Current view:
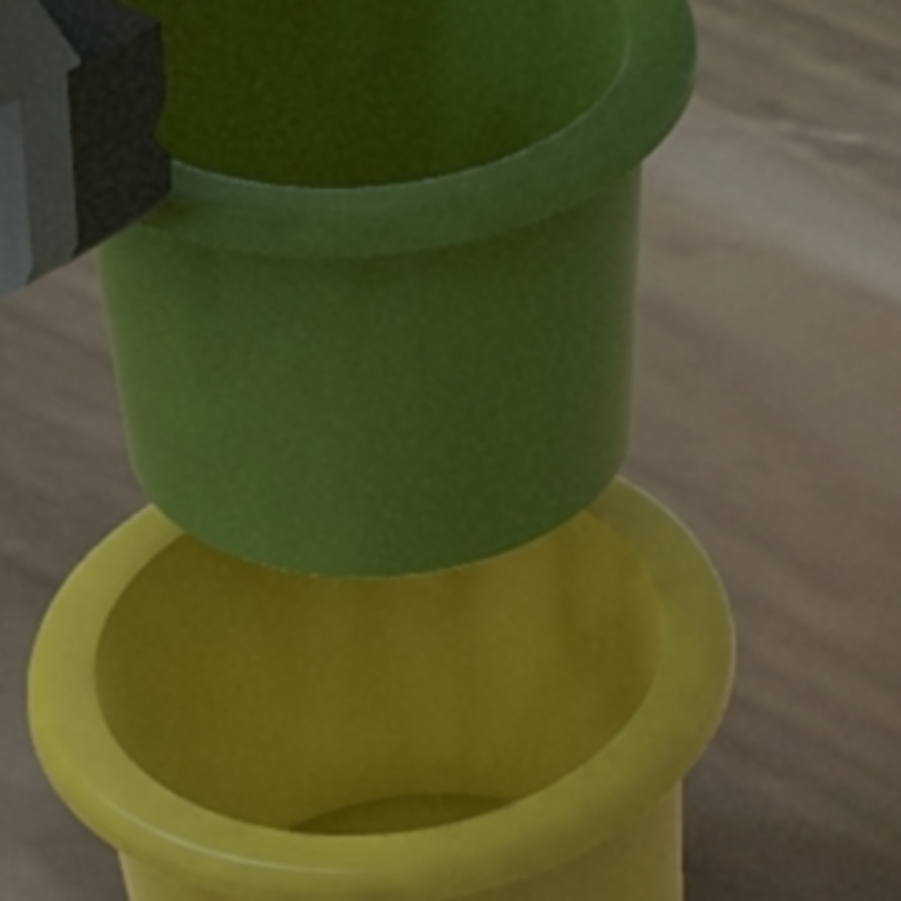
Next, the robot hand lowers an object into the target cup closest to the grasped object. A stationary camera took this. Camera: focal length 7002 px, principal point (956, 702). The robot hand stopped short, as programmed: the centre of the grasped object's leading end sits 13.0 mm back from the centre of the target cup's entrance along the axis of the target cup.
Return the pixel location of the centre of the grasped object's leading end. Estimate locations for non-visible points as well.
(381, 432)
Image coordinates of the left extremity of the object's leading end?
(128, 453)
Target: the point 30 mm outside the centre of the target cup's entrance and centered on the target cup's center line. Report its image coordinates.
(340, 335)
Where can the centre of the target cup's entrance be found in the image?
(379, 641)
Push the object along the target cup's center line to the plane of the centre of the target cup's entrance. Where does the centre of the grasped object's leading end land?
(397, 562)
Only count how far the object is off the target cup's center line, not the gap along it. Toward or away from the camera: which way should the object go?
Toward the camera
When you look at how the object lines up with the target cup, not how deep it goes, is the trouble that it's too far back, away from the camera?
Yes
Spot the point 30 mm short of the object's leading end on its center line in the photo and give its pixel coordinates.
(359, 105)
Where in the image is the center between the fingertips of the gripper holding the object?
(328, 62)
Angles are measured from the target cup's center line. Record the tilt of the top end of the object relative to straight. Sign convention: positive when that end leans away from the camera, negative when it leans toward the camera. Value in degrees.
3°
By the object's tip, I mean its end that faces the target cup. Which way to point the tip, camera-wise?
Away from the camera.
